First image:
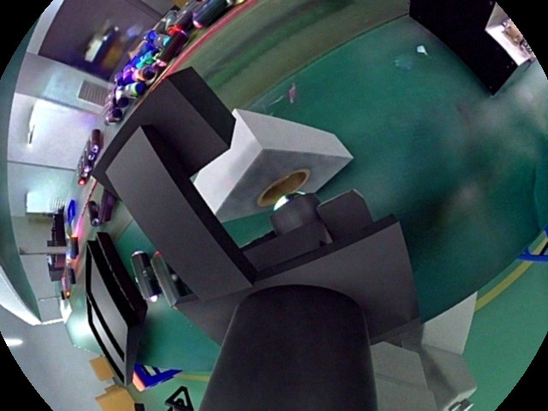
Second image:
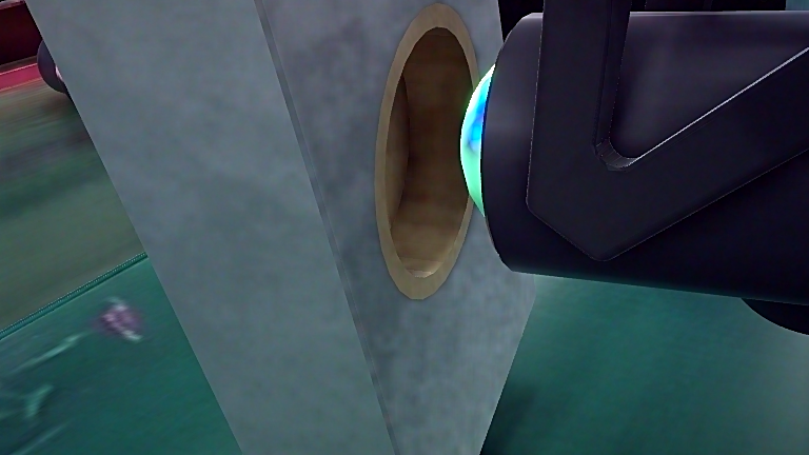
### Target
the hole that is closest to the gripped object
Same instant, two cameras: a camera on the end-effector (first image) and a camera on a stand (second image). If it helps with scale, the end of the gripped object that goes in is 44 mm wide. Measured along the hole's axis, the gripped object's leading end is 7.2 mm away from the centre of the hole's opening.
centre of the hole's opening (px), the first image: [284, 188]
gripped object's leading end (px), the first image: [286, 196]
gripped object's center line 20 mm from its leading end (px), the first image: [297, 216]
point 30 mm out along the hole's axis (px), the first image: [303, 218]
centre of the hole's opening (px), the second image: [435, 153]
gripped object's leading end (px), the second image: [470, 141]
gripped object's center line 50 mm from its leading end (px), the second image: [772, 157]
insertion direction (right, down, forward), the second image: [-0.92, -0.10, 0.37]
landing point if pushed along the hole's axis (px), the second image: [432, 138]
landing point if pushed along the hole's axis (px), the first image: [281, 189]
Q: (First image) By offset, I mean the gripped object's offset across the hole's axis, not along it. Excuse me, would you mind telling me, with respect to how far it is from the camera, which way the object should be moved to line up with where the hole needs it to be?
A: Farther from the camera
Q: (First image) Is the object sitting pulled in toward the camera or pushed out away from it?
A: Pulled in toward the camera, 3 mm.
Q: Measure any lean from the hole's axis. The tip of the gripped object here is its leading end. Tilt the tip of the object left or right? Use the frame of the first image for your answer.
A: Left
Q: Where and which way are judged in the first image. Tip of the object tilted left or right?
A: Right
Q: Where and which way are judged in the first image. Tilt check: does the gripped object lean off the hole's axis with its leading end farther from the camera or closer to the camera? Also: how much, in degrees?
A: farther, 1°
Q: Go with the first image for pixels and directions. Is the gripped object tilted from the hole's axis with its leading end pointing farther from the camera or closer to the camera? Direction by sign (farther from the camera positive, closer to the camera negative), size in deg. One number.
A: 1
